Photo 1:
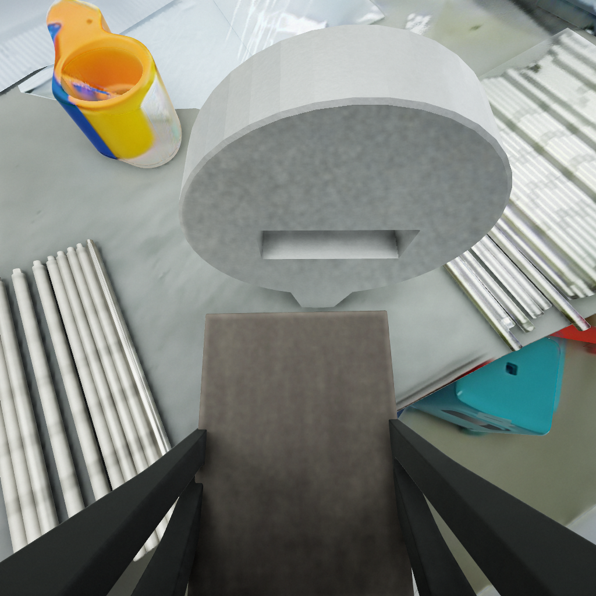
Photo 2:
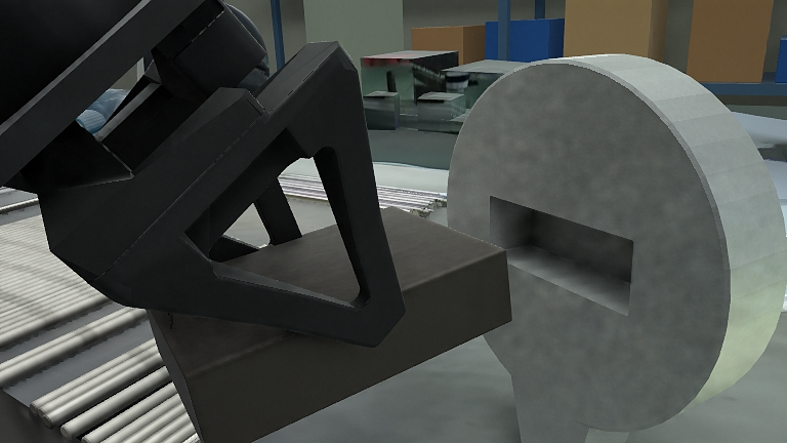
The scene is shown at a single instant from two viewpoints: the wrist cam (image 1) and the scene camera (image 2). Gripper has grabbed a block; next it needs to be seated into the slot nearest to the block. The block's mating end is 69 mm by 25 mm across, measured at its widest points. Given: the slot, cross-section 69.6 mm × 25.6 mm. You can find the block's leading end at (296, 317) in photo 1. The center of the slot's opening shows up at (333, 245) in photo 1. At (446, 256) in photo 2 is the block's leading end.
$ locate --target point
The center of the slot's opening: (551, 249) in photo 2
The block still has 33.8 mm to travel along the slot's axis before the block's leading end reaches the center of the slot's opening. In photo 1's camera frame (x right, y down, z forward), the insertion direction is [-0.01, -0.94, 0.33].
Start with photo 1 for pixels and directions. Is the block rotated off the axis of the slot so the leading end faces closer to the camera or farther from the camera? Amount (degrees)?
Closer, 6 deg
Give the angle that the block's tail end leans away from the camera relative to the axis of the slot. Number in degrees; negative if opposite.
6
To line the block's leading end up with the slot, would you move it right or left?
Right
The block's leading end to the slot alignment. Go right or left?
Right
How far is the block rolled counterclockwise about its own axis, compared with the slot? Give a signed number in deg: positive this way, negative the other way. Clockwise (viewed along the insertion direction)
1
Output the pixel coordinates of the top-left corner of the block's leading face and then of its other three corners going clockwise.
(204, 313), (387, 309), (370, 320), (223, 322)
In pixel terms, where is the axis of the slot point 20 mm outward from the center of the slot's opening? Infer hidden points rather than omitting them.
(336, 286)
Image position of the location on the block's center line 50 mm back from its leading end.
(298, 447)
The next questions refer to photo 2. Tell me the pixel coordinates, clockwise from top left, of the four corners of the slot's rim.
(489, 195), (633, 240), (628, 316), (489, 255)
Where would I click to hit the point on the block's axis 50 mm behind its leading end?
(320, 304)
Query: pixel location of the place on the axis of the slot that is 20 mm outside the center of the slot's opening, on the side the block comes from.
(508, 261)
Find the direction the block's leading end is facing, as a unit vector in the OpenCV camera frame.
[0.85, -0.28, 0.44]
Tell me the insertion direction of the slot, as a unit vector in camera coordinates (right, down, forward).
[0.86, -0.19, 0.47]
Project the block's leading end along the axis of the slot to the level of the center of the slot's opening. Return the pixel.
(518, 237)
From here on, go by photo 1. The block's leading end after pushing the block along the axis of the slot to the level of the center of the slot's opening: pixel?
(296, 246)
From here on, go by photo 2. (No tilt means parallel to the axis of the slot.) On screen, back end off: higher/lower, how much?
Lower, 5°
